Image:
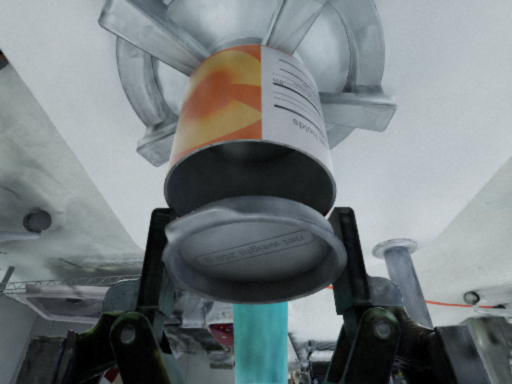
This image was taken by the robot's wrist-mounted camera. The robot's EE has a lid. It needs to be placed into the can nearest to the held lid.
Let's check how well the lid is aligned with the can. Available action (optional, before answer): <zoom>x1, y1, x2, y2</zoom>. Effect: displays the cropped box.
<zoom>70, 70, 340, 340</zoom>
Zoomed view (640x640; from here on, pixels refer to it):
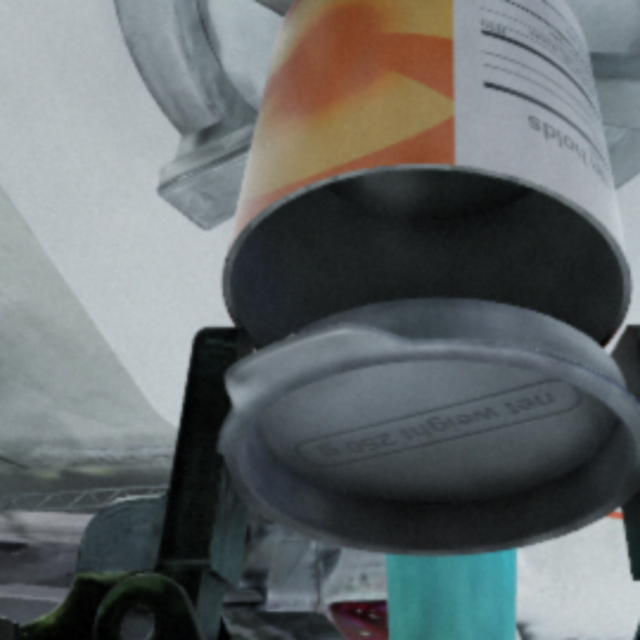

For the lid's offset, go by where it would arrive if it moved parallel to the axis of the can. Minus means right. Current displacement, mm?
-2 mm

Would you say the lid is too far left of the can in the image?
No

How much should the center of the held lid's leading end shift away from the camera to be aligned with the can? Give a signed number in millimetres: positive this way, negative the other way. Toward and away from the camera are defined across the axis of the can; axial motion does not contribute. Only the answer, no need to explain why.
-11

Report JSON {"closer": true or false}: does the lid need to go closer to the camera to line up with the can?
{"closer": true}

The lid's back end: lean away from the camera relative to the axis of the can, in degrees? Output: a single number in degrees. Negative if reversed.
-4

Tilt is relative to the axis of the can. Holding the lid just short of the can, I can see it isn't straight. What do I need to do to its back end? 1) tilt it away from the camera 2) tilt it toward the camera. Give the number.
1
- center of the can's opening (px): (427, 309)
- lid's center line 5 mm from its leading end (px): (437, 446)
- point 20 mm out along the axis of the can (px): (425, 421)
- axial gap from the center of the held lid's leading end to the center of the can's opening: 14 mm
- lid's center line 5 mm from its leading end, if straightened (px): (437, 447)
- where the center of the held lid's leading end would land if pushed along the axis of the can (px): (437, 345)
